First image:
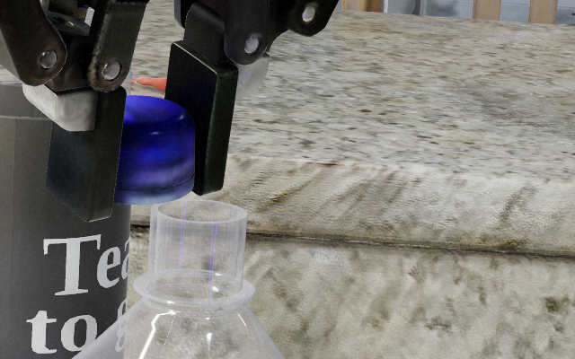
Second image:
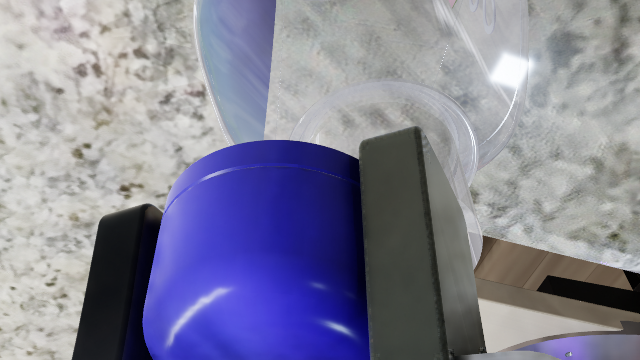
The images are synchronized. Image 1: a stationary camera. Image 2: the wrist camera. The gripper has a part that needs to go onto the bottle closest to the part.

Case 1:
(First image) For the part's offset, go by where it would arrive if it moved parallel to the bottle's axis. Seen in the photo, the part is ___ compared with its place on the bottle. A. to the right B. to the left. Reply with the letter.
B

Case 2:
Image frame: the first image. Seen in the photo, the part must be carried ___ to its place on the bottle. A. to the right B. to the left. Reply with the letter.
A

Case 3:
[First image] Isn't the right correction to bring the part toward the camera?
Yes

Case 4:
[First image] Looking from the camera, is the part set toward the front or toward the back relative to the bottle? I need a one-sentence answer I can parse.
It is set toward the back.

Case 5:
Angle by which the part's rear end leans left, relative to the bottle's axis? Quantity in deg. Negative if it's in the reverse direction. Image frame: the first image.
0

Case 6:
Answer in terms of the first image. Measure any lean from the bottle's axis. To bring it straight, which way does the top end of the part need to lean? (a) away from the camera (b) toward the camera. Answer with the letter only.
a

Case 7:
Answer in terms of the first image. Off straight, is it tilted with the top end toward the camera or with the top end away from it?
Top toward
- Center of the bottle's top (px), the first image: (199,210)
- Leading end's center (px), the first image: (135,182)
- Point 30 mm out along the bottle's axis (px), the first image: (205,98)
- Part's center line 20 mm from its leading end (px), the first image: (138,111)
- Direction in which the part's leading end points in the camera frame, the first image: [-0.07, 0.93, 0.37]
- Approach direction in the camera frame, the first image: [-0.07, 0.97, 0.23]
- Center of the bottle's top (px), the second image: (394,252)
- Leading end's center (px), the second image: (285,224)
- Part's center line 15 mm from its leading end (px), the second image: (276,327)
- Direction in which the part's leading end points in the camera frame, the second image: [0.03, -0.73, 0.69]
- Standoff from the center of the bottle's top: 5.1 mm
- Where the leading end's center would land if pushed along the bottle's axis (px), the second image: (287,199)
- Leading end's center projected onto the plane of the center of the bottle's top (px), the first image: (135,201)
